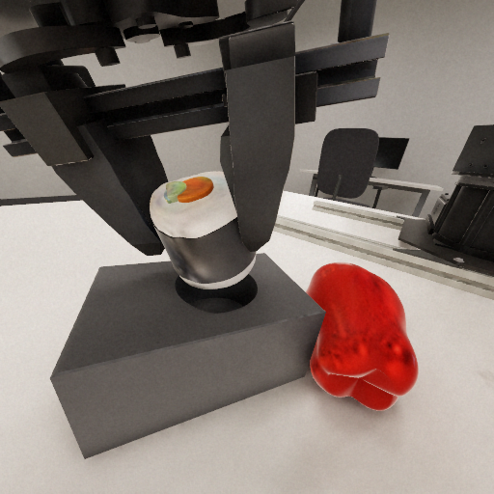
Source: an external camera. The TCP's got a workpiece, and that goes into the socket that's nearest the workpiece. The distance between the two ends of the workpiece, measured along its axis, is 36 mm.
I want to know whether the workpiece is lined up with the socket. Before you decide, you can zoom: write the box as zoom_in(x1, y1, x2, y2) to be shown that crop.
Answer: zoom_in(120, 170, 320, 370)
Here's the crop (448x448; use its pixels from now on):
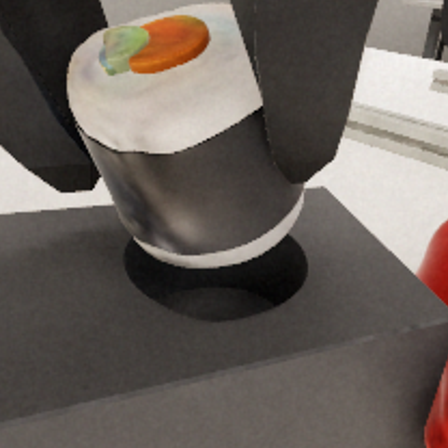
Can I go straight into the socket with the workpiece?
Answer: Not yet. Tilt the workpiece's rear end 16 deg right and 16 deg away from the camera, pivoting on its lower end. Then guide it straight in.
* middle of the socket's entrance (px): [215, 255]
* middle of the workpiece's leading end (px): [217, 204]
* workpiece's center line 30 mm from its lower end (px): [169, 64]
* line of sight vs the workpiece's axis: 48 deg
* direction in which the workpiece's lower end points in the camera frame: [0.15, 0.75, 0.65]
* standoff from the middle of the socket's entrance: 12.3 mm
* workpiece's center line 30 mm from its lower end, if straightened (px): [225, 45]
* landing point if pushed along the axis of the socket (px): [214, 257]
